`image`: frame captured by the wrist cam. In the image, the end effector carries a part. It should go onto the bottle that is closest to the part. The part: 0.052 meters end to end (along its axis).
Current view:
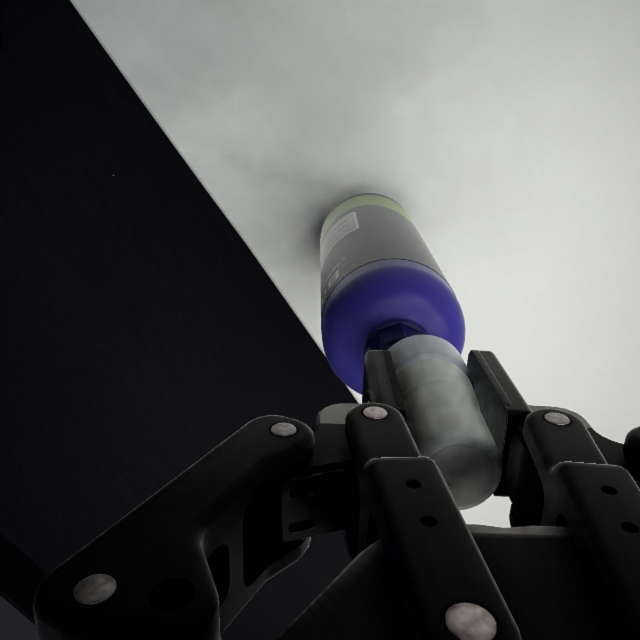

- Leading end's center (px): [420, 375]
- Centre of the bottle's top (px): [401, 365]
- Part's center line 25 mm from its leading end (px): [436, 416]
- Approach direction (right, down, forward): [0.00, -0.38, 0.93]
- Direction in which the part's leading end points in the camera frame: [0.00, -0.32, 0.95]
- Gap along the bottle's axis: 15 mm
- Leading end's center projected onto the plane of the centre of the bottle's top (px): [412, 352]

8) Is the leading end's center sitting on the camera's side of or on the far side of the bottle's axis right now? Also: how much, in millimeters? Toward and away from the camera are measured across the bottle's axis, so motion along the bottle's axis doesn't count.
3 mm to the camera's side

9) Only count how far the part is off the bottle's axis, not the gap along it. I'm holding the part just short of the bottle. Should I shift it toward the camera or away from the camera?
I should shift it away from the camera.

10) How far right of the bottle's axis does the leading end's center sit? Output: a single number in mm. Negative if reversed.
4

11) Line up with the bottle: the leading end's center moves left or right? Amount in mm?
4 mm left

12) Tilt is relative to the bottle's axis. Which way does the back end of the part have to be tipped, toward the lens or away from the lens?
Away from the lens

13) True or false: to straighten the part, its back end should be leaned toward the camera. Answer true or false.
false
